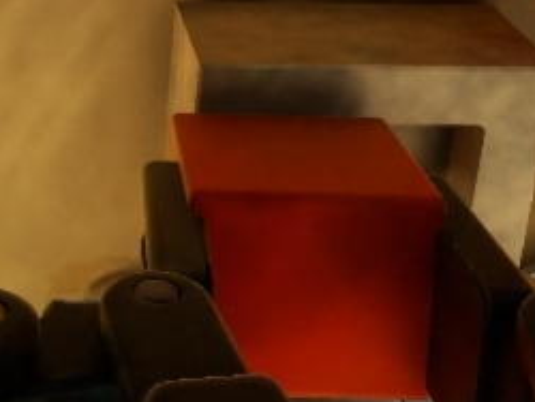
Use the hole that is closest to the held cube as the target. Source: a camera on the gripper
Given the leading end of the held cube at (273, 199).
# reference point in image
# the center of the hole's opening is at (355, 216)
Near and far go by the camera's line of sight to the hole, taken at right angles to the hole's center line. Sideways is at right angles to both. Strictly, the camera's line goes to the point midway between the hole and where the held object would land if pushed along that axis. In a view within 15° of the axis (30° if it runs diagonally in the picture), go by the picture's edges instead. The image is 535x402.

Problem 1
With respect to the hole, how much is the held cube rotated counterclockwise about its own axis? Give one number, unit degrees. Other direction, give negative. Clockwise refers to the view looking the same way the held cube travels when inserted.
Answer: +1
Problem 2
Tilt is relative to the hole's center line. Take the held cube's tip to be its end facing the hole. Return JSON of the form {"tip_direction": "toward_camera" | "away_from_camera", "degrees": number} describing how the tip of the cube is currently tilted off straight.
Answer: {"tip_direction": "away_from_camera", "degrees": 12}
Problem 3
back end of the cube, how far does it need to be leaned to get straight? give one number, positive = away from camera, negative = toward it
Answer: +12°
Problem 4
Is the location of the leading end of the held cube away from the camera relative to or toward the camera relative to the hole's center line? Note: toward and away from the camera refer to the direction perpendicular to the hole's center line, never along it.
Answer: Toward
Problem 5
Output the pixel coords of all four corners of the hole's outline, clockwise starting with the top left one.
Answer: (247, 123), (486, 124), (455, 303), (229, 304)
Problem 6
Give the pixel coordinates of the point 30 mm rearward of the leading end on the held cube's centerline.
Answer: (309, 291)
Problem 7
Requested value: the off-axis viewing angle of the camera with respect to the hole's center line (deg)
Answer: 38 deg
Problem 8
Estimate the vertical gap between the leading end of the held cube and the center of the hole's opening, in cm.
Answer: 0.4 cm
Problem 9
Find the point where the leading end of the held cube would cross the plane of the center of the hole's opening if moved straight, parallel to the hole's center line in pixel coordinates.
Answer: (267, 184)
